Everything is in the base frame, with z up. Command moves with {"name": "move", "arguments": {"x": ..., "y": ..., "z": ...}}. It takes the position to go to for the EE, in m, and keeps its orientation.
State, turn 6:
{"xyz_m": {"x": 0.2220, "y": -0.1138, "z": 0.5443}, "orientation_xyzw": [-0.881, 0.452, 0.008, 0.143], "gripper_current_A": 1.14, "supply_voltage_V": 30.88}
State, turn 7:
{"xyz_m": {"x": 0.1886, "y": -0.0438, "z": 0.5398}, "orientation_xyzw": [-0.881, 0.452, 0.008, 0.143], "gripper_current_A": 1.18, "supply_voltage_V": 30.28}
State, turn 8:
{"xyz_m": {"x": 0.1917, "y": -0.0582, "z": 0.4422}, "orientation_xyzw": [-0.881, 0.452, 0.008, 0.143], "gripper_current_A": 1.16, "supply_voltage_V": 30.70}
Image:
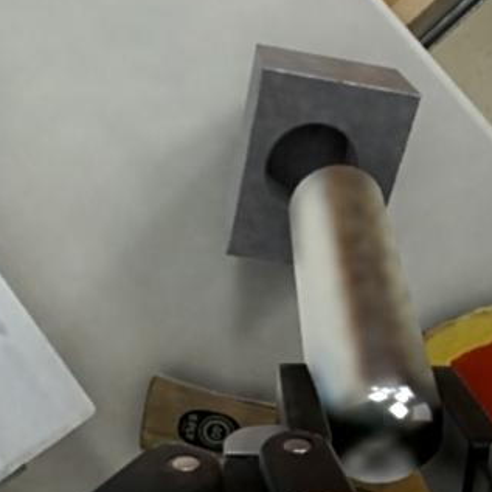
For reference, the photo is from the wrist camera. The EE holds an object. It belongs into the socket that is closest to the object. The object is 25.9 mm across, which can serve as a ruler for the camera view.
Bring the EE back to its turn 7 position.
{"name": "move", "arguments": {"x": 0.1886, "y": -0.0438, "z": 0.5398}}
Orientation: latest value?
[-0.881, 0.452, 0.008, 0.143]
